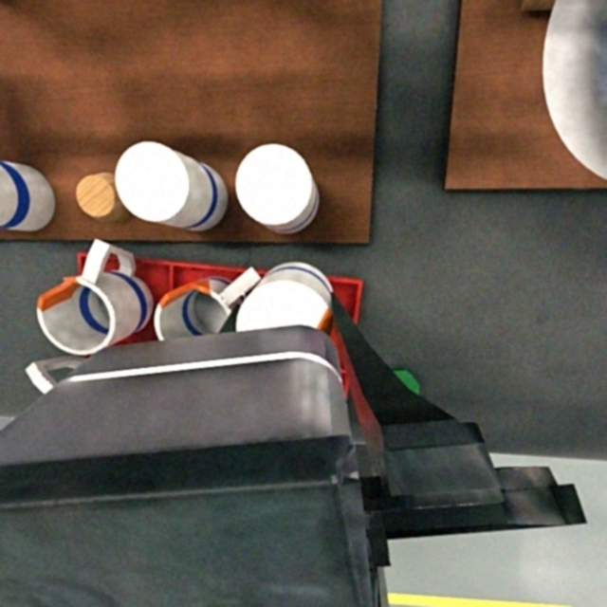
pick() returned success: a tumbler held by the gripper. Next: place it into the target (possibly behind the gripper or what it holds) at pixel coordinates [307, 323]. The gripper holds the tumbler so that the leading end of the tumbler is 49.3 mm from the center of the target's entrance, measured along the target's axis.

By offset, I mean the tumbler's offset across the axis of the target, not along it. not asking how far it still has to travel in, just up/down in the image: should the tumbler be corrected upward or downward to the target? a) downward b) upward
a
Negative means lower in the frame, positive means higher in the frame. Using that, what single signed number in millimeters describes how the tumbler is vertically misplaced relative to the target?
+29 mm
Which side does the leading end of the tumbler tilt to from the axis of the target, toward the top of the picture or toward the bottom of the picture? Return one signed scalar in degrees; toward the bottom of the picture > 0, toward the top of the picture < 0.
1
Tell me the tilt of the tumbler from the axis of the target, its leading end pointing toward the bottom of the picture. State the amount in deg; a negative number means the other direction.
1
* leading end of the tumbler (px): (294, 301)
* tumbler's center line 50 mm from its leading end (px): (287, 320)
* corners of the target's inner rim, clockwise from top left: (266, 274), (358, 283), (347, 370), (260, 361)
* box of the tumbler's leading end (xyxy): [256, 262, 333, 338]
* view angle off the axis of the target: 16°
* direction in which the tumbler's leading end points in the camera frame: [0.04, -0.20, 0.98]
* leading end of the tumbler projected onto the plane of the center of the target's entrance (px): (299, 289)
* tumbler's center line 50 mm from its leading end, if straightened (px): (287, 321)
